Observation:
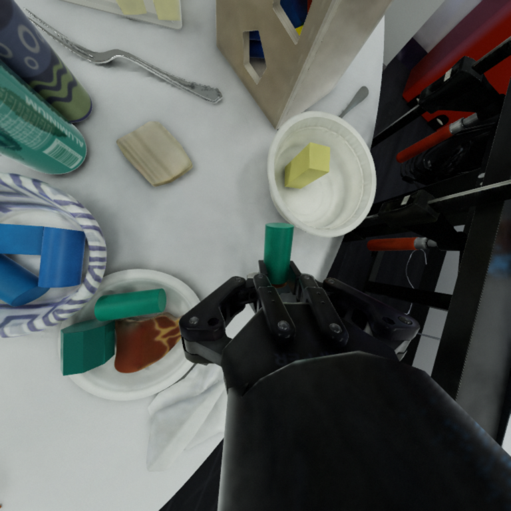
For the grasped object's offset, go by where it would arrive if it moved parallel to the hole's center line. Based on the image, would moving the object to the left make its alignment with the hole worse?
No
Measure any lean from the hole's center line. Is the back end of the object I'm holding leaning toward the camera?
Yes.
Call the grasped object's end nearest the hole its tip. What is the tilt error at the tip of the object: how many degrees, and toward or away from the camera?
6° away from the camera
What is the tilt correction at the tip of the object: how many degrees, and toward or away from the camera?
6° toward the camera
